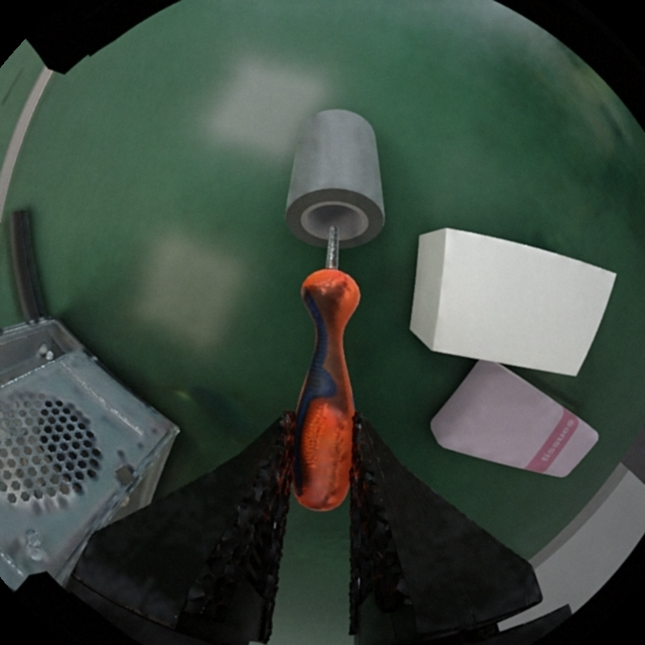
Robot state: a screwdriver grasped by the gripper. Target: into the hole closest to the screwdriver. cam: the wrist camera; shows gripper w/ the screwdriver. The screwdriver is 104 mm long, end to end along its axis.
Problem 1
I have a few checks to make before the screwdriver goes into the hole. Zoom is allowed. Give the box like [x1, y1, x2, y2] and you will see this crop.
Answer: [130, 180, 440, 490]
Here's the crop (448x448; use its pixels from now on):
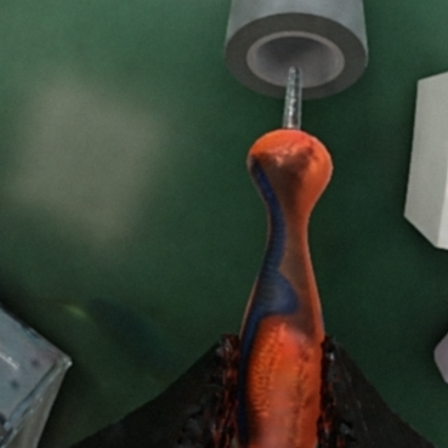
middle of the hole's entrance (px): (295, 61)
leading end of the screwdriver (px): (295, 68)
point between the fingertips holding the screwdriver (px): (280, 356)
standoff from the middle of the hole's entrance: 4 mm
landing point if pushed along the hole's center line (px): (295, 55)
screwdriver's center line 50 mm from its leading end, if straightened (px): (287, 270)
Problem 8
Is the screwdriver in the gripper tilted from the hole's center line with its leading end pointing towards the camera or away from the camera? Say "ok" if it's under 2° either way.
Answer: towards
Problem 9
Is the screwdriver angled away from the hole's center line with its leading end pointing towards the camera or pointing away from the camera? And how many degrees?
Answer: towards, 15°
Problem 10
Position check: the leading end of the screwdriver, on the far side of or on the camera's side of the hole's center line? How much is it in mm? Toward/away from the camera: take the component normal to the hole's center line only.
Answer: camera's side, 3 mm
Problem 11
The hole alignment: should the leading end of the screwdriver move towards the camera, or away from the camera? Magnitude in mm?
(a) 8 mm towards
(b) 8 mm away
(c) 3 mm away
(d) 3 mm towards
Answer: c
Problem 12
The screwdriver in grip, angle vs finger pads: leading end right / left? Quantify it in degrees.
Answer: right, 1°
